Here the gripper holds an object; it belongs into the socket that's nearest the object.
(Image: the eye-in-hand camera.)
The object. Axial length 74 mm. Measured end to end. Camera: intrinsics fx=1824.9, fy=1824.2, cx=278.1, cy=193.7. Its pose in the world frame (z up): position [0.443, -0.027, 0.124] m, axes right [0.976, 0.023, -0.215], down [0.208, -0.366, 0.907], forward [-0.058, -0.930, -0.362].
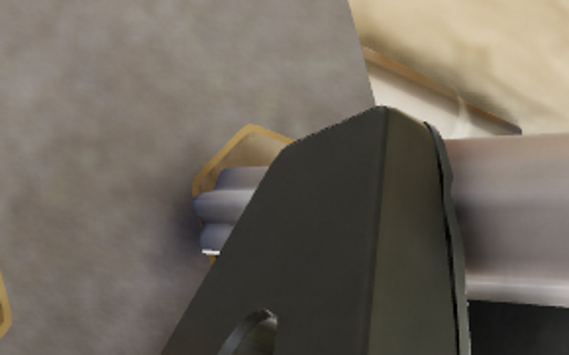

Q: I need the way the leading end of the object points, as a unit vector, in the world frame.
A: [-0.52, -0.83, -0.21]
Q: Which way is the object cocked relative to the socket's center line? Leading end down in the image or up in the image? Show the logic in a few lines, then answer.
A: Leading end at (230, 217)
30 mm back along its center line: (430, 219)
If it were straight, that would be at (451, 135)
The difference has a component of 71.4 px down in the image
At about 14.44 px/mm, that's 71.4 / 14.44 = 4.9 mm
Its rear end leans asin(4.9 / 30) = 9° that way, so its leading end points up in the image
So: Up
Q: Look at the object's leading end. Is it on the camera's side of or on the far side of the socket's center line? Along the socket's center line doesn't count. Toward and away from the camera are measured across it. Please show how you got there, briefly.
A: Leading end at (230, 217), socket at (272, 213)
Gap along the axis ≈ 1.0 mm
Pushed straight in, it lands at (224, 219)
Its miss has a component of 47.1 px towards the camera
Scale that way ≈ 9.86 px/mm
Offset = 47.1 / 9.86 = 4.8 mm
So: Camera's side
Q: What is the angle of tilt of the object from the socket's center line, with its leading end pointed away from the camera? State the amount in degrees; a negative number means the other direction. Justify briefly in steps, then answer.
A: Leading end at (230, 217)
30 mm back along its center line: (430, 219)
If it were straight, that would be at (451, 135)
The difference has a component of 42.9 px towards the camera
At about 11.14 px/mm, that's 42.9 / 11.14 = 3.9 mm
Its rear end leans asin(3.9 / 30) = 7° that way, so its leading end points away from the camera
So: 7
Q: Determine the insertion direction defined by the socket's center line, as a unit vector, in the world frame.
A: [-0.53, -0.85, 0.00]
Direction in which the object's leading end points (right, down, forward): [-0.48, 0.01, 0.88]
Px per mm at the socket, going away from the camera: 9.7
